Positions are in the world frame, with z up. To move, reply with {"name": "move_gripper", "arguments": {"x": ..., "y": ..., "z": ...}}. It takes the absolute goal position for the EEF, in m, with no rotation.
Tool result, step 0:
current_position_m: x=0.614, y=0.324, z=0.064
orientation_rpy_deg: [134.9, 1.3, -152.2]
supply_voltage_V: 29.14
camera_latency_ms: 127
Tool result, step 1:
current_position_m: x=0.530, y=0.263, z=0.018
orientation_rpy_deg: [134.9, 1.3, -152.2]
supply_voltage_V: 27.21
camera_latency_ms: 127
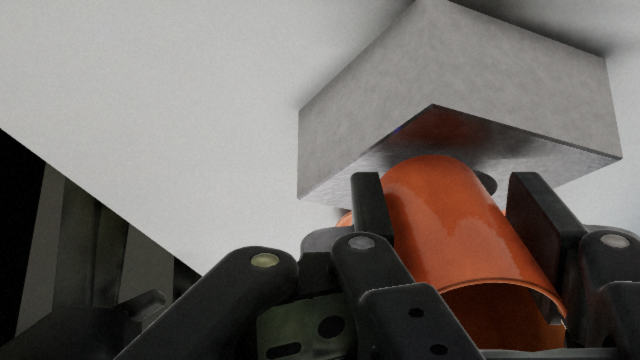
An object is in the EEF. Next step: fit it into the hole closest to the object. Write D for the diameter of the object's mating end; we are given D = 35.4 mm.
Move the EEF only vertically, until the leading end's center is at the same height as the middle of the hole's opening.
{"name": "move_gripper", "arguments": {"x": 0.530, "y": 0.263, "z": 0.009}}
